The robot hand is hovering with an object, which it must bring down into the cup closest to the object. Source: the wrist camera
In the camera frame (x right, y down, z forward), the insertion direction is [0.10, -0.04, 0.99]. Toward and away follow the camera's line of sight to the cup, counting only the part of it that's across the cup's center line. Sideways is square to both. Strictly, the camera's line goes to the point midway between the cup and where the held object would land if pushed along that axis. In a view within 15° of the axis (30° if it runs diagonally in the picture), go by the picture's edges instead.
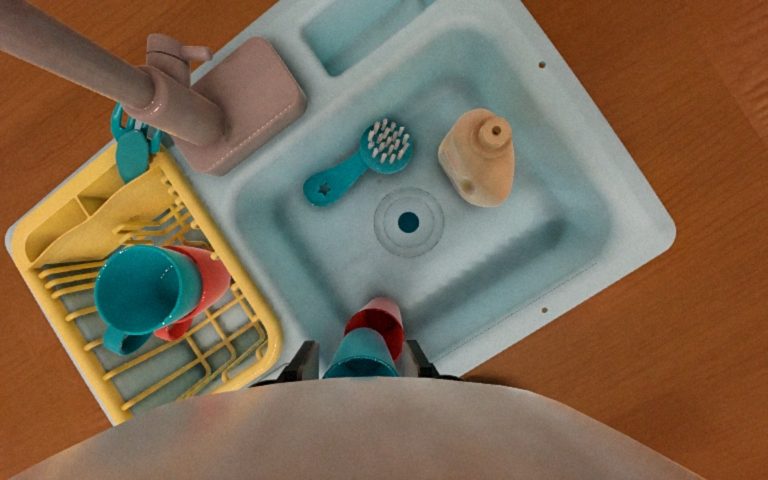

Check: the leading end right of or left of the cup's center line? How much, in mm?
left, 3.6 mm
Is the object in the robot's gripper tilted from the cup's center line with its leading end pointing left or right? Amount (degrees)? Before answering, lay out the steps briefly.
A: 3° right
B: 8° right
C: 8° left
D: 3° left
Leading end at [363, 350]
30 mm back along its center line: [362, 373]
If it were straight, that would be at [353, 373]
The difference has a component of 7.8 px right
At about 1.81 px/mm, that's 7.8 / 1.81 = 4.3 mm
Its tail end leans asin(4.3 / 30) = 8° that way, so its leading end points left
Answer: C
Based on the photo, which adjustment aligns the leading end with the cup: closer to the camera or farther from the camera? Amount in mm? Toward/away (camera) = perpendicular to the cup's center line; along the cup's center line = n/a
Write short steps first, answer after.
Leading end at [363, 350], cup at [373, 338]
Gap along the axis ≈ 4.6 mm
Pushed straight in, it lands at [364, 347]
Its miss has a component of 11.4 px farther from the camera
Scale that way ≈ 1.43 px/mm
Offset = 11.4 / 1.43 = 8.0 mm
Answer: closer, 8.0 mm
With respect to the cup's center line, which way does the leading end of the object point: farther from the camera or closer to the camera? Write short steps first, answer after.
Leading end at [363, 350]
30 mm back along its center line: [362, 373]
If it were straight, that would be at [353, 373]
The difference has a component of 2.9 px closer to the camera
At about 1.73 px/mm, that's 2.9 / 1.73 = 1.7 mm
Its tail end leans asin(1.7 / 30) = 3° that way, so its leading end points farther from the camera
Answer: farther
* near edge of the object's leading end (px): [371, 328]
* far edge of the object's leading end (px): [355, 372]
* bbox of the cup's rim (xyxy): [345, 310, 402, 367]
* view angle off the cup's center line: 23°
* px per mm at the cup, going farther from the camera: 1.4
